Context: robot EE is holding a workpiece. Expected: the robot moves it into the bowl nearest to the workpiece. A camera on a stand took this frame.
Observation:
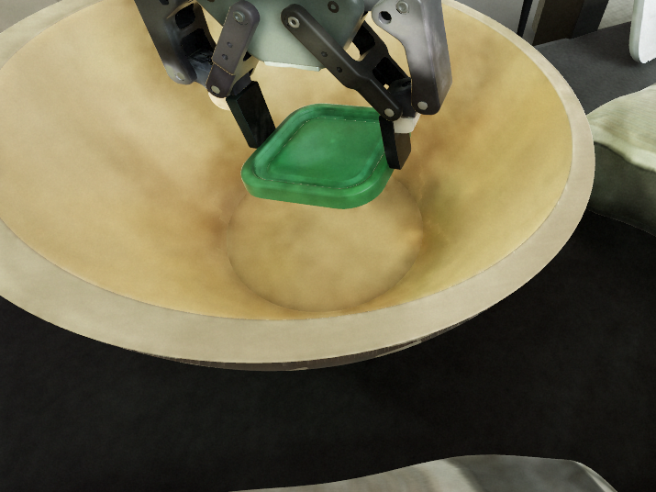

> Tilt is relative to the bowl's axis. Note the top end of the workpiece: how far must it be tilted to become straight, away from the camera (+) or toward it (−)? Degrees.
-4°
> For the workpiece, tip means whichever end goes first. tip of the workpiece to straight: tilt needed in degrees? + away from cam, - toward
+4°
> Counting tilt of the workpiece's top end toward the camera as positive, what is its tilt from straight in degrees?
-4°
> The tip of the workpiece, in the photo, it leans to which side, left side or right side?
right
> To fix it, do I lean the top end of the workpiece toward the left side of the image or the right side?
Right side
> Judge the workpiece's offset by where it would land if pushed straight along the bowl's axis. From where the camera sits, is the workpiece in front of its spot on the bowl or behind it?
in front
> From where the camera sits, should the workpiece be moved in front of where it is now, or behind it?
behind
